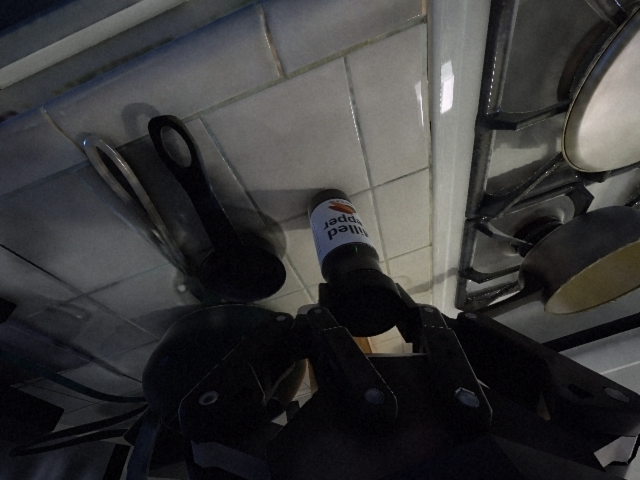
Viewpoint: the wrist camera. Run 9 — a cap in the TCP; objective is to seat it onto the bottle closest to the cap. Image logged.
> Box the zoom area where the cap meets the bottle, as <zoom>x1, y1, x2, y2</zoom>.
<zoom>300, 220, 410, 330</zoom>
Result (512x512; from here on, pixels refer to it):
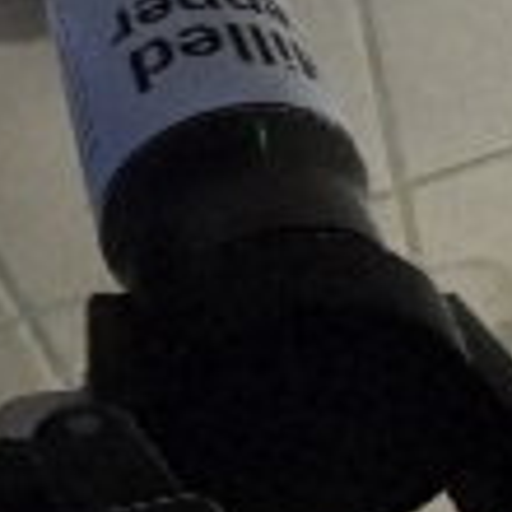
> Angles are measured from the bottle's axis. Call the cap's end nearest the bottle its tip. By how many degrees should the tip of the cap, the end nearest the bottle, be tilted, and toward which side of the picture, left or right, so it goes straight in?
5.8° to the left
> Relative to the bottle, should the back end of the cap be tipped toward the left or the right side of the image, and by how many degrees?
Toward the right side, 5.8 degrees
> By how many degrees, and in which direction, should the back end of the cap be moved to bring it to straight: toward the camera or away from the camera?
10.6°, away from the camera
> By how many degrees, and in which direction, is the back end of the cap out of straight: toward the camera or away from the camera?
10.6°, toward the camera
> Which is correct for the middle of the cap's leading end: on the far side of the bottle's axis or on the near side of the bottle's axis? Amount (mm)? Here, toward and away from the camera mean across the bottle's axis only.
Near side, 5.1 mm
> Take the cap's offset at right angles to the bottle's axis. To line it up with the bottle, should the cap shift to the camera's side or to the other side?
the other side
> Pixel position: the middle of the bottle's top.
x=272, y=319
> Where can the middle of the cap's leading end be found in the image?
x=290, y=358
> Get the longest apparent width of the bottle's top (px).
272 px
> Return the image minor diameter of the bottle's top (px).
163 px
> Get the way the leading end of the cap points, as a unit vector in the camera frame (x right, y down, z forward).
[-0.01, -0.52, 0.85]
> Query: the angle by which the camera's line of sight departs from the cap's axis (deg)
46.1 deg
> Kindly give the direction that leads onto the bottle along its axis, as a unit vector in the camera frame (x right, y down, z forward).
[-0.16, -0.63, 0.76]
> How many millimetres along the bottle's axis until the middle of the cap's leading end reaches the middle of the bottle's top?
10.7 mm
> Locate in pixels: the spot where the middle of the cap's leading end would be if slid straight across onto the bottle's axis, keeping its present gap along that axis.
x=293, y=379
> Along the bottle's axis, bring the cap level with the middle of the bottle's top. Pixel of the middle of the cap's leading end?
x=268, y=298
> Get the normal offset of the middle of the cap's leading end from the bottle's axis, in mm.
5.2 mm
